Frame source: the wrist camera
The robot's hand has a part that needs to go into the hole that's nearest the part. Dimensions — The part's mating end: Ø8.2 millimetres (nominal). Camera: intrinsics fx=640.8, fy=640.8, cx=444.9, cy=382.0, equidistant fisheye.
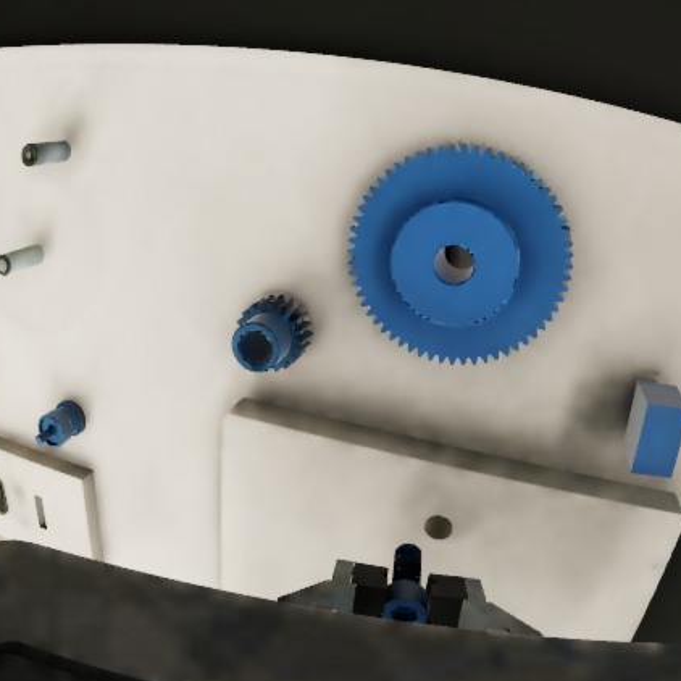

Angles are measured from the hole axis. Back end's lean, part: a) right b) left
a
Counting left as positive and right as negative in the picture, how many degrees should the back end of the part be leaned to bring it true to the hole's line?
7°
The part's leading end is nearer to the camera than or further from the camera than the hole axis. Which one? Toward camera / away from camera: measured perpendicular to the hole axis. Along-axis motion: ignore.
Further
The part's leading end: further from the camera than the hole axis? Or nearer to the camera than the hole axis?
Further
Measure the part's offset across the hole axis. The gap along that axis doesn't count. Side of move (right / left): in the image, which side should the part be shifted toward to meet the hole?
Right
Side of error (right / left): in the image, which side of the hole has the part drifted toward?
Left
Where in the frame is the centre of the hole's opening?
x=438, y=527
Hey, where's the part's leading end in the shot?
x=408, y=553
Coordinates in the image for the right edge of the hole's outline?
x=452, y=531
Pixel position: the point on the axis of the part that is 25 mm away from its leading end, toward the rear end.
x=403, y=607
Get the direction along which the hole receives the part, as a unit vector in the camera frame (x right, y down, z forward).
[0.13, -0.35, 0.93]
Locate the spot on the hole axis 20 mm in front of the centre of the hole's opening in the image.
x=429, y=565
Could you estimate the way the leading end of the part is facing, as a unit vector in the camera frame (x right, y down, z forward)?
[0.00, -0.37, 0.93]
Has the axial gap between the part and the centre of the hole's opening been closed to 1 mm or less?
No
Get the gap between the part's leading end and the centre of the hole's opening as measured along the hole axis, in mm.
12.9 mm
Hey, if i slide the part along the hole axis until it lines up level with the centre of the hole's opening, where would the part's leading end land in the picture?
x=415, y=529
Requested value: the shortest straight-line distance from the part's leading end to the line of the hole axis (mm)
7.6 mm
